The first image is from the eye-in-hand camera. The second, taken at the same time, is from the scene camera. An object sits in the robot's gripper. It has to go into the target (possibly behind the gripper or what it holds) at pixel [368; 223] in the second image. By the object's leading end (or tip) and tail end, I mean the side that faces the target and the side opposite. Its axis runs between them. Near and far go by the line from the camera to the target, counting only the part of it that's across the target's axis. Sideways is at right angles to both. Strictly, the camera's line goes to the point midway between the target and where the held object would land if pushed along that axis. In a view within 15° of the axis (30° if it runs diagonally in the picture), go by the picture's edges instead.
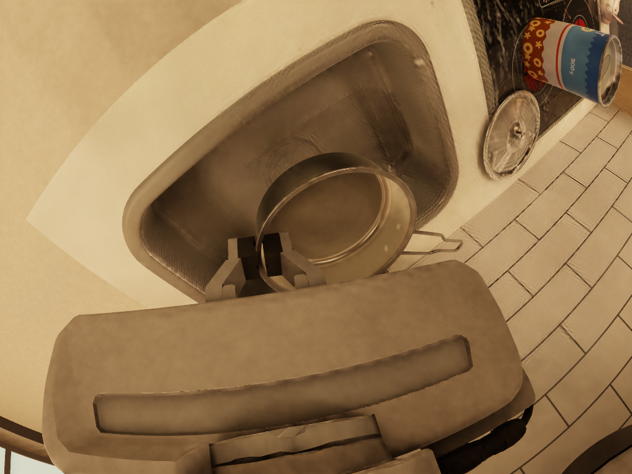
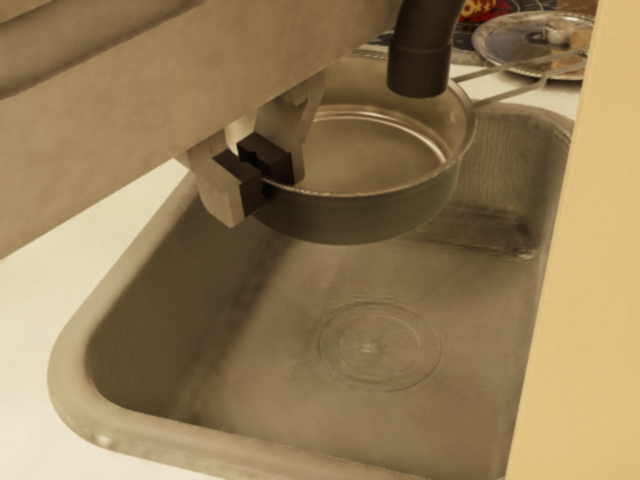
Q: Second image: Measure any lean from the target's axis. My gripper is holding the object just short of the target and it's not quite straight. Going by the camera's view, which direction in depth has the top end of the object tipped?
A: Toward the camera
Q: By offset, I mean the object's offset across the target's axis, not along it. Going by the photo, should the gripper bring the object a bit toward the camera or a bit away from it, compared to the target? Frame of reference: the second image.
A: A bit toward the camera, 3 mm.
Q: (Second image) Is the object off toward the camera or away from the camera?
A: away from the camera
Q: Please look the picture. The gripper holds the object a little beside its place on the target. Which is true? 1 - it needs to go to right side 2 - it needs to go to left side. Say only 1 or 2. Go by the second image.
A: 1
